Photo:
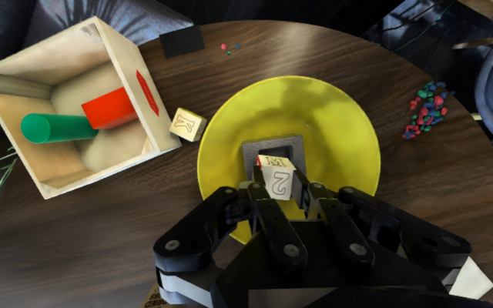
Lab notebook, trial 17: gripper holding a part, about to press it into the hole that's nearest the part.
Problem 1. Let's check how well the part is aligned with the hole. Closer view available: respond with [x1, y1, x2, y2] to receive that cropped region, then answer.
[220, 110, 320, 210]
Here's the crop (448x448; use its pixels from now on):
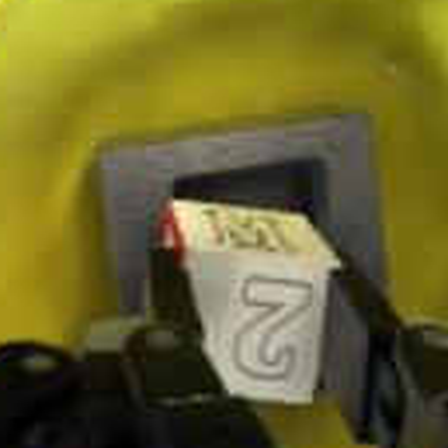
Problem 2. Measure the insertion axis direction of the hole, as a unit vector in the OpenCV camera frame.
[0.01, -0.15, 0.99]
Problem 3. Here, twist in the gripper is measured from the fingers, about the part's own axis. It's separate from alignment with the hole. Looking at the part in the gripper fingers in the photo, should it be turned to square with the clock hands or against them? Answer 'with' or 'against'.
against
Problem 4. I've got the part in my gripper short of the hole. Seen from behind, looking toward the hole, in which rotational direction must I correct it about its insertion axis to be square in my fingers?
Counter-clockwise
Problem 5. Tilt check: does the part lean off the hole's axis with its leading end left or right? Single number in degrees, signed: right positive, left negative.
-3
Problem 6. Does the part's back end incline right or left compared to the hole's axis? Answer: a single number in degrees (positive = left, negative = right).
-3
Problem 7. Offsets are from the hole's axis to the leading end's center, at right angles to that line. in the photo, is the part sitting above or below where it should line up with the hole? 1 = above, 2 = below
2
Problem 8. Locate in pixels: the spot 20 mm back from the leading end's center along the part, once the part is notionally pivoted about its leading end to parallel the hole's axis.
[238, 291]
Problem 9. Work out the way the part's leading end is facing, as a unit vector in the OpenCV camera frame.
[-0.04, -0.28, 0.96]
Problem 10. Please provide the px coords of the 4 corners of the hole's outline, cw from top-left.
[169, 178], [324, 155], [340, 297], [189, 319]
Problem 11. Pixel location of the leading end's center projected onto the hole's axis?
[266, 252]
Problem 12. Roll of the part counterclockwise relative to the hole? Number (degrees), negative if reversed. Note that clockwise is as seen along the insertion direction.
-16
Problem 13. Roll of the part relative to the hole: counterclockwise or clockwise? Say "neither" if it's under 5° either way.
clockwise
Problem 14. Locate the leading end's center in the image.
[225, 268]
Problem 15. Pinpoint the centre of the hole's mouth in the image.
[255, 238]
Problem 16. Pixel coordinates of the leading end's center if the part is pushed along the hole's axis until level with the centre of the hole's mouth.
[218, 253]
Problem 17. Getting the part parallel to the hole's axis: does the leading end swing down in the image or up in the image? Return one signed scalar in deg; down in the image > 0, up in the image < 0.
+8
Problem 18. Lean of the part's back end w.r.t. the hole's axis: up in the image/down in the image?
down
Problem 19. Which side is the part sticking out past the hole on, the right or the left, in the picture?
left
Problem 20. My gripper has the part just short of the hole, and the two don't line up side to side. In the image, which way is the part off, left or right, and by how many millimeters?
Left, 9 mm
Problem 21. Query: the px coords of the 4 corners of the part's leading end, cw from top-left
[166, 197], [307, 214], [281, 335], [146, 320]
